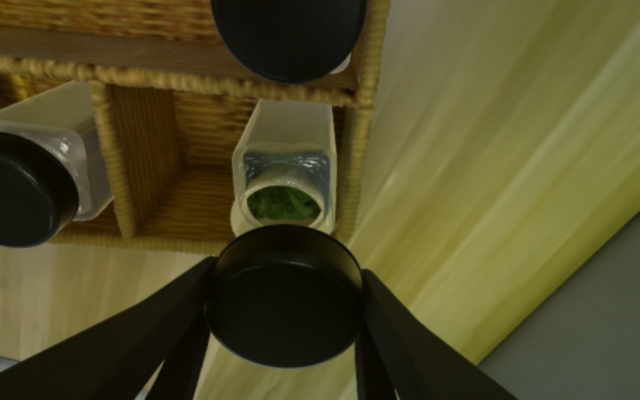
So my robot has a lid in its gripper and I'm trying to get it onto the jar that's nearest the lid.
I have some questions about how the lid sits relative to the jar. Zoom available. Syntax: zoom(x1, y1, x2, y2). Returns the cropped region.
zoom(190, 130, 450, 390)
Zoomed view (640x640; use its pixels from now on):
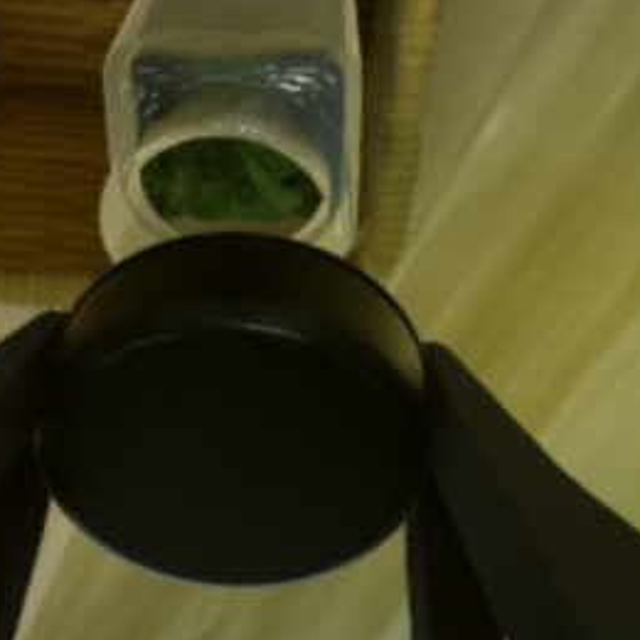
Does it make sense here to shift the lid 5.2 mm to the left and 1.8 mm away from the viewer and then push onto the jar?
Yes. It's already straight, so go ahead.
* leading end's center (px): [242, 381]
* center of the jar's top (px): [223, 232]
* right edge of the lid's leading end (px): [421, 403]
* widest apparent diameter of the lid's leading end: 369 px
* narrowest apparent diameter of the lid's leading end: 274 px
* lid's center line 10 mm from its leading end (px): [234, 445]
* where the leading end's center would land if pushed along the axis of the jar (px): [259, 227]
